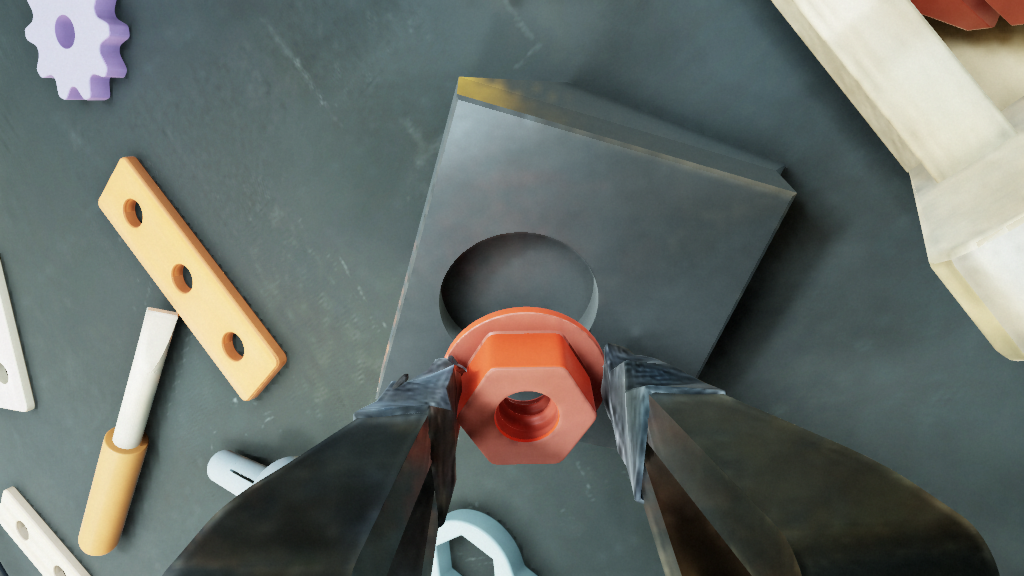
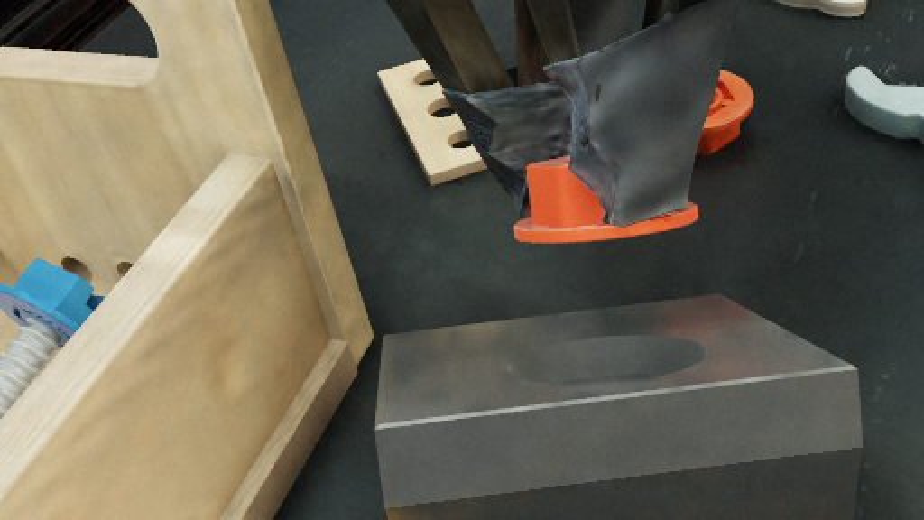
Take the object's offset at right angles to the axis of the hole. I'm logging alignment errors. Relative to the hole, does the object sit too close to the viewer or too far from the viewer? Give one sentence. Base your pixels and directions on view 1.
It sits too far from the viewer.
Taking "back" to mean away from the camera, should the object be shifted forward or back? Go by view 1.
forward
